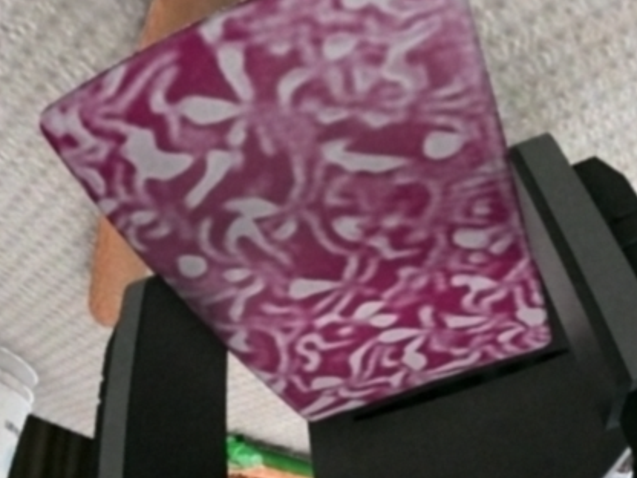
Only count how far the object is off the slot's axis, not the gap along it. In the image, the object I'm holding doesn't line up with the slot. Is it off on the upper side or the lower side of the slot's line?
lower

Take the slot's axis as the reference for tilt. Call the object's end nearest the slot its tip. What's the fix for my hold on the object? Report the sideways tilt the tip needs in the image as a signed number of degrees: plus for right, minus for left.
-2°

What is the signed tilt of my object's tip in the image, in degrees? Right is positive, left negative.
2°

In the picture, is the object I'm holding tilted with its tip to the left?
No

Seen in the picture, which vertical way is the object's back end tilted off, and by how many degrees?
Up, 5°

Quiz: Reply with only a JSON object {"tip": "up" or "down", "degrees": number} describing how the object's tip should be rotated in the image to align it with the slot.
{"tip": "up", "degrees": 5}

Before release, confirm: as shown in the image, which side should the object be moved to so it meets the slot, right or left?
Right
